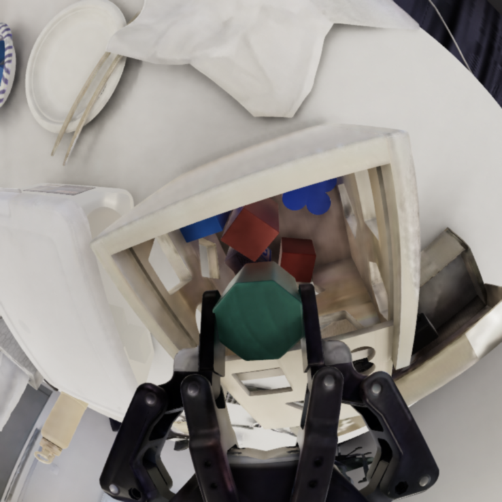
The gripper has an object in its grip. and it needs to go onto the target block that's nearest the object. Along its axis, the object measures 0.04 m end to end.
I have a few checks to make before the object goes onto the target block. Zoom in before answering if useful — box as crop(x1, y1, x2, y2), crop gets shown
crop(100, 110, 370, 380)
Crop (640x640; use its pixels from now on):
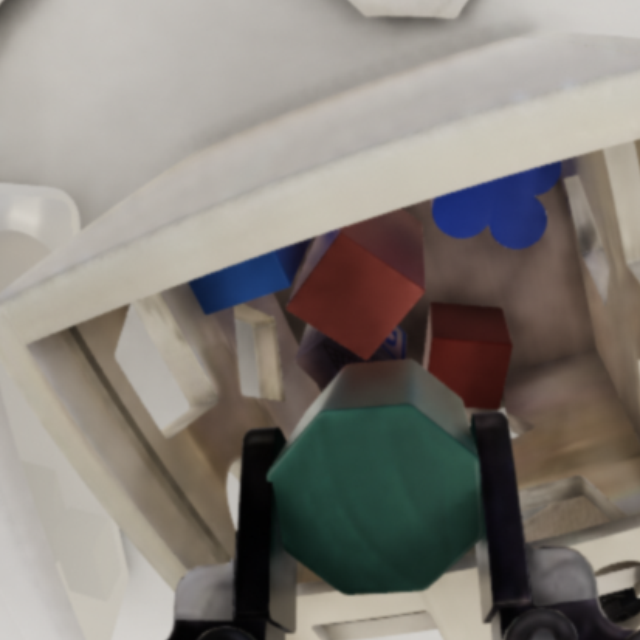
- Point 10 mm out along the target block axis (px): (350, 317)
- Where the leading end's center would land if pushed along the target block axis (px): (392, 353)

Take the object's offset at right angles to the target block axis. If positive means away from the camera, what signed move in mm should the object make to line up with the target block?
-16 mm

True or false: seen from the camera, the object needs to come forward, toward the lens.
True
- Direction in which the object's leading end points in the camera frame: [0.10, -0.16, 0.98]
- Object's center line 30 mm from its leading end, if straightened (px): (379, 530)

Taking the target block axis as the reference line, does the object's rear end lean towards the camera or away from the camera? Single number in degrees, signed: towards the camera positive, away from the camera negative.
+20

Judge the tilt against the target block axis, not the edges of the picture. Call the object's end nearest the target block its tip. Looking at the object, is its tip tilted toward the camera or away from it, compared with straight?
away
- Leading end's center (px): (386, 437)

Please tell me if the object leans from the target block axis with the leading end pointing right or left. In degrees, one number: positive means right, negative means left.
+3

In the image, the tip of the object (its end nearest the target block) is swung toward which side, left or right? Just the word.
right
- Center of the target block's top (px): (354, 300)
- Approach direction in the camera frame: [0.09, -0.49, 0.87]
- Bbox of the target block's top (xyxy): [283, 231, 427, 363]
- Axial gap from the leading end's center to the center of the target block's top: 39 mm
